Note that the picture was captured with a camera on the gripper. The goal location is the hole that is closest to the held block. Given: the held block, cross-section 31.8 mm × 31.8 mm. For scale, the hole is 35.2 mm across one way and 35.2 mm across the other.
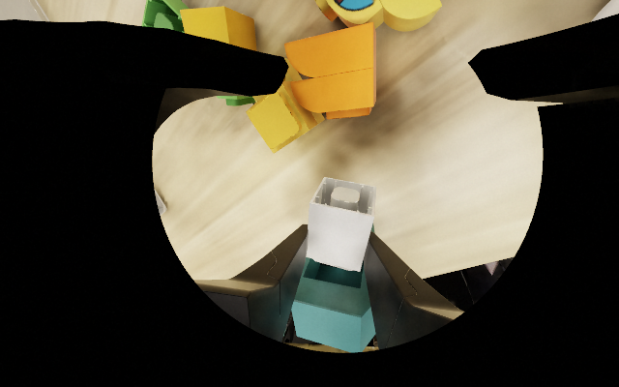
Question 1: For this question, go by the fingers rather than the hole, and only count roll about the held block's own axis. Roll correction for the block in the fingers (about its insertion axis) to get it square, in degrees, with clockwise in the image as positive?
-10°
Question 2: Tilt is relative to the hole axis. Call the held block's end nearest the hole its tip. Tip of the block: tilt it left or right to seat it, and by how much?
Right by 8°
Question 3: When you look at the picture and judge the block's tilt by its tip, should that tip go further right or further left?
The tip should go further right.
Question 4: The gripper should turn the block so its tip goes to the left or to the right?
So the tip goes to the right.
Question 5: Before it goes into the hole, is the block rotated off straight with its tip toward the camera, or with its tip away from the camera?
It's rotated with its tip away from the camera.
